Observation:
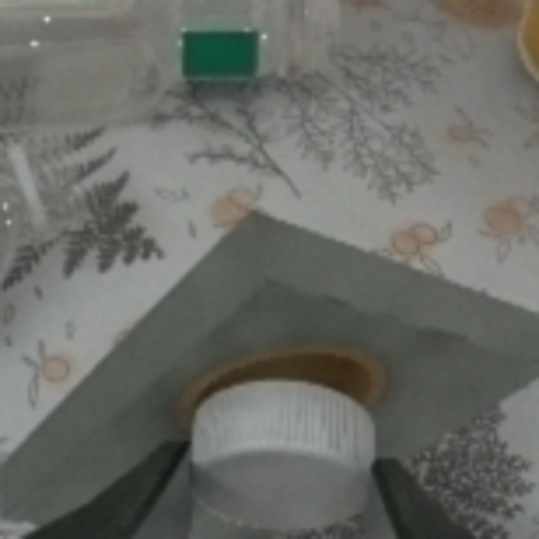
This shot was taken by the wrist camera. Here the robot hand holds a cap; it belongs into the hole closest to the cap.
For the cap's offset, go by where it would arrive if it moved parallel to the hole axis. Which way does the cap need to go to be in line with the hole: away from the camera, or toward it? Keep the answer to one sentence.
It needs to go toward the camera.
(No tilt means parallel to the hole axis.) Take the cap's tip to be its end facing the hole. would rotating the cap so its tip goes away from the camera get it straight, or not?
no
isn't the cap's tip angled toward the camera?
no
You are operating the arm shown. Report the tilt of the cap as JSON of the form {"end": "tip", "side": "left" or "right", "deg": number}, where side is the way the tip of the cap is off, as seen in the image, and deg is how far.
{"end": "tip", "side": "right", "deg": 12.6}
